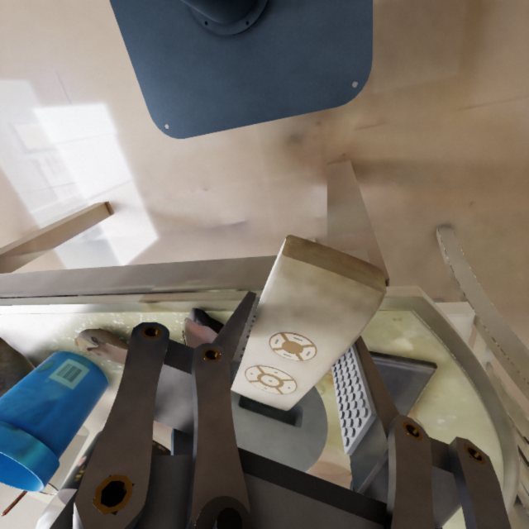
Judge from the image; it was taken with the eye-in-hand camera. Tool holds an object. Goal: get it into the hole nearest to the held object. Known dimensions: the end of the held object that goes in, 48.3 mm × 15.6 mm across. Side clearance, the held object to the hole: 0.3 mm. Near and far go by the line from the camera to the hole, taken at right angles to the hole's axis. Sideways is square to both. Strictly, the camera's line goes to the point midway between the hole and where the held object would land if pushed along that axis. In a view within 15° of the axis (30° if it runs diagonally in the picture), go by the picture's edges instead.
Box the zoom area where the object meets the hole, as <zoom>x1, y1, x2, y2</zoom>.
<zoom>110, 210, 420, 520</zoom>
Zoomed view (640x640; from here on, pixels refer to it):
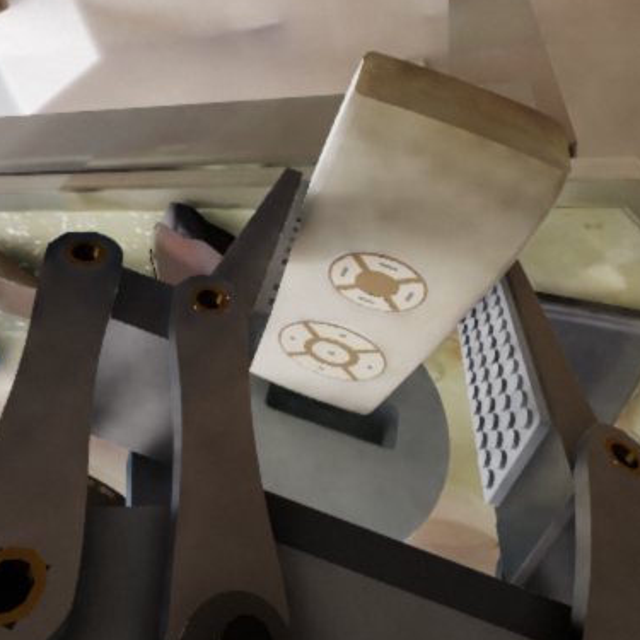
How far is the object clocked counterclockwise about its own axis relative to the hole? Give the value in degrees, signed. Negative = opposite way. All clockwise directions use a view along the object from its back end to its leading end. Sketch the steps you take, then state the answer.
Across its leading end, its midline runs from [259, 358] to [355, 395]
Matched to the hole, that would run from [259, 359] to [355, 394]
So it's rolled about 1° clockwise
Final answer: -1
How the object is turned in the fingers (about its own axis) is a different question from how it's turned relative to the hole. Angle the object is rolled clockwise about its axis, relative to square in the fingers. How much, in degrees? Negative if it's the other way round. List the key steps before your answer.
Across its leading end, its midline runs from [259, 358] to [355, 395]
Square in the fingers, that would run from [259, 358] to [355, 395]
So it's rolled about 0°
Final answer: 0
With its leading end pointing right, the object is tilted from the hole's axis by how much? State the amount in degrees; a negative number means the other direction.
-3
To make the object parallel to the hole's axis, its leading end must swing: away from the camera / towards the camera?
towards
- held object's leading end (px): [307, 376]
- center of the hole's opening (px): [333, 406]
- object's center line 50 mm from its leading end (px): [348, 308]
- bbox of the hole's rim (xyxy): [263, 364, 399, 451]
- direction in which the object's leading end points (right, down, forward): [-0.26, 0.71, 0.65]
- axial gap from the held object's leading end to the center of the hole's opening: 10.0 mm
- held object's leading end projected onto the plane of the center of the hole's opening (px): [300, 391]
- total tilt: 7°
